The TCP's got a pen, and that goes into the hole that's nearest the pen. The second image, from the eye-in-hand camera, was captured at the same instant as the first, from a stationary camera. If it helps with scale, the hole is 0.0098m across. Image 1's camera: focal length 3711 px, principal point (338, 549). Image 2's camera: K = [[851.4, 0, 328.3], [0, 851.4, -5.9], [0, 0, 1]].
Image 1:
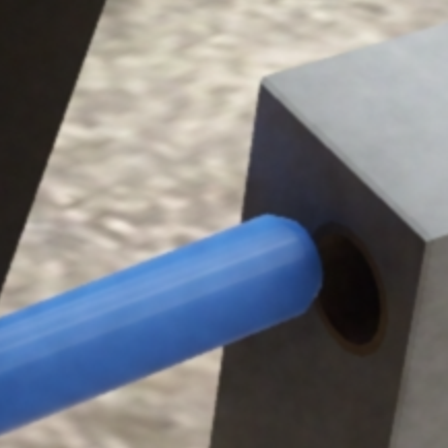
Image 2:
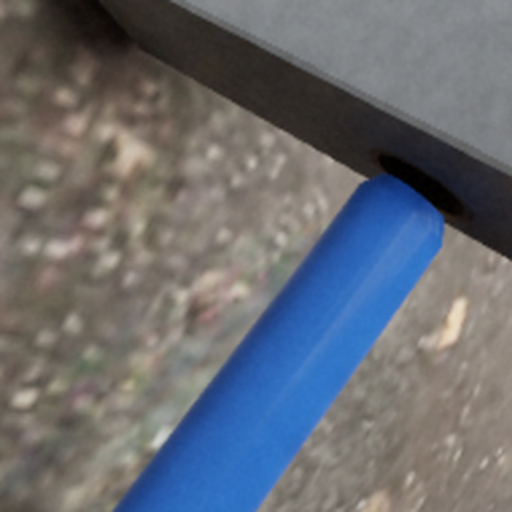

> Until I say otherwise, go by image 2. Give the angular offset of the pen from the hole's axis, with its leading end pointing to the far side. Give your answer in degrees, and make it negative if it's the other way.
-2
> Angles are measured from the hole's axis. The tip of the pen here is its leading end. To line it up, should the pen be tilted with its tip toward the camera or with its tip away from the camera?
Tilt it 2° with its tip away from the camera.
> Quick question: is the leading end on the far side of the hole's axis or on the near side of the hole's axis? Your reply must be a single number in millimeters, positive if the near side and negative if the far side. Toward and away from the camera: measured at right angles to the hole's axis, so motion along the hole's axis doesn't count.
+4
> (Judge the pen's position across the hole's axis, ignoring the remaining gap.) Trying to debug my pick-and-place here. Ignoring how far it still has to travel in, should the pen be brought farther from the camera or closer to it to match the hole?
Farther
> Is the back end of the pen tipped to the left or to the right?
left
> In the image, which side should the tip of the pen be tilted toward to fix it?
Left
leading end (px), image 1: (299, 257)
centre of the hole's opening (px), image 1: (346, 289)
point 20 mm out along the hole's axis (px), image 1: (150, 354)
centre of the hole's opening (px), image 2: (420, 185)
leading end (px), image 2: (412, 197)
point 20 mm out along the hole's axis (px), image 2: (302, 373)
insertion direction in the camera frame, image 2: [0.56, -0.75, 0.35]
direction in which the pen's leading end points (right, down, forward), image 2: [0.61, -0.73, 0.30]
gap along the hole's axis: 2 mm
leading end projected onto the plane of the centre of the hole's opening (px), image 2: (426, 176)
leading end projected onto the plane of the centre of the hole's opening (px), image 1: (322, 250)
